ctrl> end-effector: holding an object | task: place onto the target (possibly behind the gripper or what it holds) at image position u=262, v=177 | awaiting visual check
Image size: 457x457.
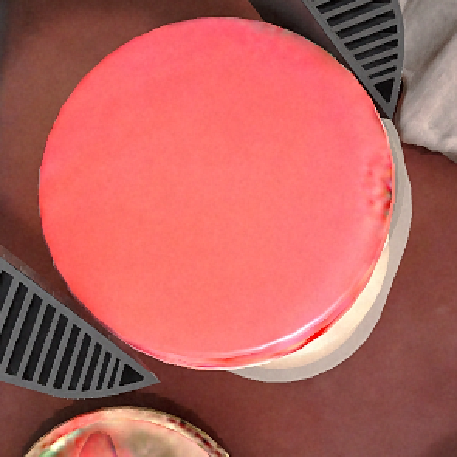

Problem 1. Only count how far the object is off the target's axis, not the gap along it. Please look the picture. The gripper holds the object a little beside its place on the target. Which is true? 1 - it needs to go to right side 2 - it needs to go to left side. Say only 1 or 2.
1
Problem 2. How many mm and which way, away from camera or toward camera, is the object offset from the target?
8.4 mm toward the camera.
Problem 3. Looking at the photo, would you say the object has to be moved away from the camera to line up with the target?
Yes
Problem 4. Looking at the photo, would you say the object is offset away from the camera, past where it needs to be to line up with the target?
No
